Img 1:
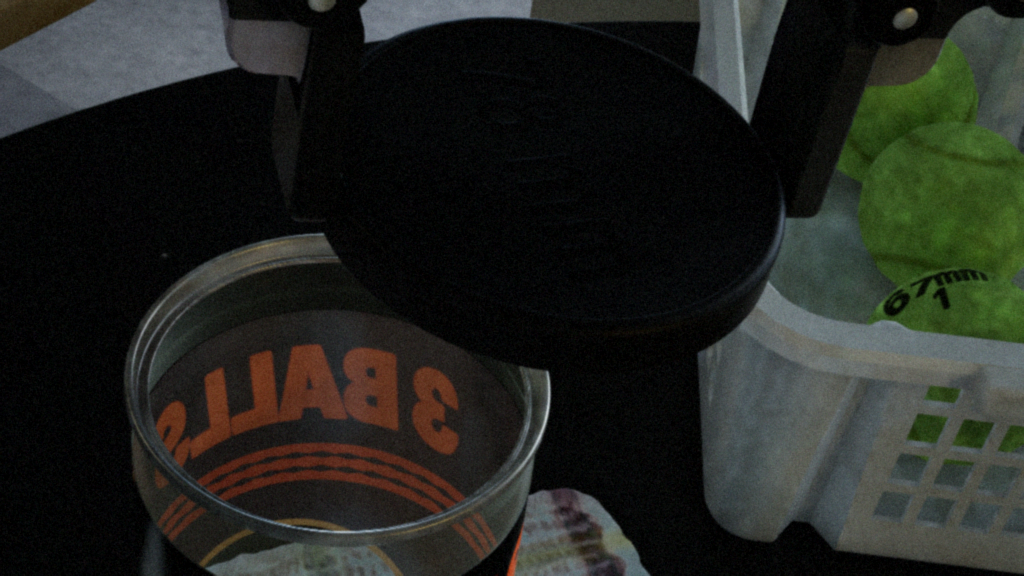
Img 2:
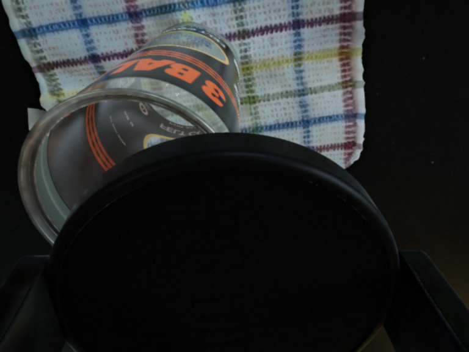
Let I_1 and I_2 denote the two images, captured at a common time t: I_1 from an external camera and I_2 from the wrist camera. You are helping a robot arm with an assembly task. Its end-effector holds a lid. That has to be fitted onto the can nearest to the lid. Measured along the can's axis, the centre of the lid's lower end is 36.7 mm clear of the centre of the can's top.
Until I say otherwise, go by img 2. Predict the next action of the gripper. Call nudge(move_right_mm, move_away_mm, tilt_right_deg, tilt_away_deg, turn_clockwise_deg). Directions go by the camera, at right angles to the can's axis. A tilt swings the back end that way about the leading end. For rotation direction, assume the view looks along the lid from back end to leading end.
nudge(-31.2, 9.5, -4, -1, 0)
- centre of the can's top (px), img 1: (340, 371)
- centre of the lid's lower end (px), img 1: (544, 200)
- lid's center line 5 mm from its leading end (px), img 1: (550, 178)
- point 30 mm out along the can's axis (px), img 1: (350, 245)
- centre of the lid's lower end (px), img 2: (225, 278)
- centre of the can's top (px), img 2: (131, 200)
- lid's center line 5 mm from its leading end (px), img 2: (226, 294)
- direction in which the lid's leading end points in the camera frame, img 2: [-0.06, -0.51, 0.86]
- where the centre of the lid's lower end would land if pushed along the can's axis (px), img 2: (228, 199)
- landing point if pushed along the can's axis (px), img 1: (518, 355)
